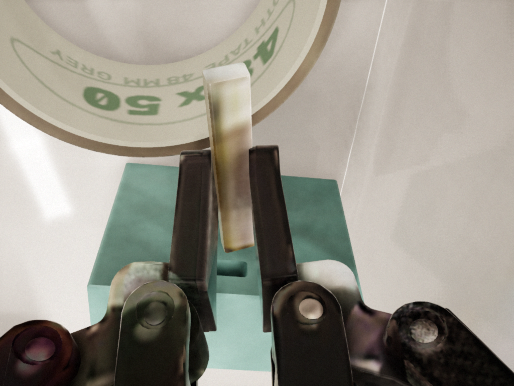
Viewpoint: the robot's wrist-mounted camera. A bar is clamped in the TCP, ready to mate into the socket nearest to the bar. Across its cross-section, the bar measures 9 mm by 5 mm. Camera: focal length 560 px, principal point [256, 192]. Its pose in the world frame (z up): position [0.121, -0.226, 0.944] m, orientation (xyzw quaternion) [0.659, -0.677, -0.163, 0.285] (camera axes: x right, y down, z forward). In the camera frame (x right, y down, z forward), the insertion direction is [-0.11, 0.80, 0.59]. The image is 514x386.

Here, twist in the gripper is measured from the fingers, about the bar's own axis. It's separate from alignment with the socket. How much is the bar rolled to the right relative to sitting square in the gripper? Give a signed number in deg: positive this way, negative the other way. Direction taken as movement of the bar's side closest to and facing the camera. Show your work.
Across its leading end, its midline runs from [222, 247] to [253, 239]
Square in the fingers, that would run from [222, 244] to [254, 242]
So it's rolled about 15° to the right
Answer: +15

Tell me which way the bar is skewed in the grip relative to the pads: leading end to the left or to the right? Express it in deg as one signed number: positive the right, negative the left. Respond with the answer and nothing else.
0

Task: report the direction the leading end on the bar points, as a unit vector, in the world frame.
[-0.97, -0.08, -0.22]

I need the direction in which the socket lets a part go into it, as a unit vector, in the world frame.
[-1.00, 0.08, 0.00]

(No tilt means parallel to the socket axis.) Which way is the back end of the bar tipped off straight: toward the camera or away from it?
The back end is tipped toward the camera.

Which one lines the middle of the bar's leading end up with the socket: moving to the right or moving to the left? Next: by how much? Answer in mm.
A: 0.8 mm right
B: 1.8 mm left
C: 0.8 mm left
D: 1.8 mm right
B

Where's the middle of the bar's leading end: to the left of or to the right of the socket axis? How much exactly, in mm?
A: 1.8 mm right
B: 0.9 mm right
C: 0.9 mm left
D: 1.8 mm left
A

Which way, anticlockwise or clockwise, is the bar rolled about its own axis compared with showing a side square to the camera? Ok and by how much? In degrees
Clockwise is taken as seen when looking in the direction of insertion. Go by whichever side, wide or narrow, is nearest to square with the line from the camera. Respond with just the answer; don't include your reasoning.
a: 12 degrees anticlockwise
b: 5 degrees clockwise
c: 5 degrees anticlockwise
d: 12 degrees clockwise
a

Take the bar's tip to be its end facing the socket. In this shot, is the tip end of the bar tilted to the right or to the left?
It's tilted to the right.

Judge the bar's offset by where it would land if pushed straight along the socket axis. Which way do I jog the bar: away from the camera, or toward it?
toward

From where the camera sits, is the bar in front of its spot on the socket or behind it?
behind

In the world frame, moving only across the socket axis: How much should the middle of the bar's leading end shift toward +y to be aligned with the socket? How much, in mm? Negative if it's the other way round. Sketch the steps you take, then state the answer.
Move to the right ≈ -1.8 mm, along [-0.08, -0.97, 0.21]
Move further from the camera ≈ -3.3 mm, along [-0.02, -0.21, -0.98]
y: -1.8 × -0.97 + -3.3 × -0.21 = 2.4 mm
Answer: +2.4

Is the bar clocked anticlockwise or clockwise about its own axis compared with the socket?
anticlockwise
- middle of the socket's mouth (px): [229, 268]
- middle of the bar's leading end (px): [238, 243]
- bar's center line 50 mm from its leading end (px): [228, 107]
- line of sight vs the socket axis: 46 degrees
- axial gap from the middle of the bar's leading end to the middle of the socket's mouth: 6.7 mm
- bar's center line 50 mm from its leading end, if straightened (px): [258, 77]
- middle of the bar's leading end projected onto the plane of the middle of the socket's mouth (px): [236, 260]
